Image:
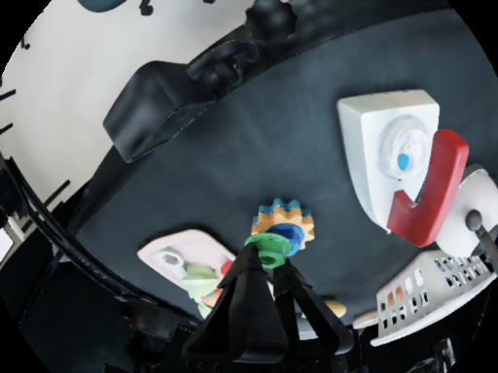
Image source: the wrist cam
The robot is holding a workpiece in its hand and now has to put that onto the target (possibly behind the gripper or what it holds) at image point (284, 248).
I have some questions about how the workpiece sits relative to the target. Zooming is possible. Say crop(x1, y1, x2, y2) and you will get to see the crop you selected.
crop(200, 170, 330, 300)
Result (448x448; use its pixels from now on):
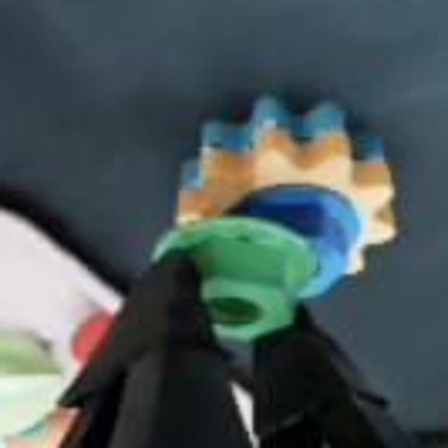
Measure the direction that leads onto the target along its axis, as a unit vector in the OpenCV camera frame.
[0.09, -0.58, 0.81]
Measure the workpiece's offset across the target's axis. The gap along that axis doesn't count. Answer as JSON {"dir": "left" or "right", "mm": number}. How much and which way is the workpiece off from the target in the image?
{"dir": "left", "mm": 12.6}
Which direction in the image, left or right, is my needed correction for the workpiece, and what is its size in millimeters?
Right, 12.6 mm
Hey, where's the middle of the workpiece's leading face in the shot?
[234, 261]
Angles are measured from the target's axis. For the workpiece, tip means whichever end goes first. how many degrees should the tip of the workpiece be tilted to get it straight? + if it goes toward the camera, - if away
-4°
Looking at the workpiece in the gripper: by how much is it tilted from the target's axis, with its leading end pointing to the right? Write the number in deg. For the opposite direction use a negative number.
3
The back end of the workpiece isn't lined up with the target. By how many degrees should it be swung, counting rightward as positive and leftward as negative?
+3°
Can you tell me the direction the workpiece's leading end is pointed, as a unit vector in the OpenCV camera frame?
[0.13, -0.64, 0.76]
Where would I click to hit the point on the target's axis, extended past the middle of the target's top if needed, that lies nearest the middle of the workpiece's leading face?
[293, 290]
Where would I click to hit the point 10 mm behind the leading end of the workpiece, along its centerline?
[231, 301]
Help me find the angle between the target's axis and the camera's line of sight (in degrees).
55°
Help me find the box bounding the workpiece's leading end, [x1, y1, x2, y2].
[154, 214, 316, 299]
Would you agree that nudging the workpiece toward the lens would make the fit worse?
Yes
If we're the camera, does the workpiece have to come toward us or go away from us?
away from us
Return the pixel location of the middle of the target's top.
[292, 270]
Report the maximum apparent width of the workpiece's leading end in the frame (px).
162 px
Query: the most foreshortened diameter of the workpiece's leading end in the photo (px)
85 px
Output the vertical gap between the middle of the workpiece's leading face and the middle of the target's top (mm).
5.8 mm
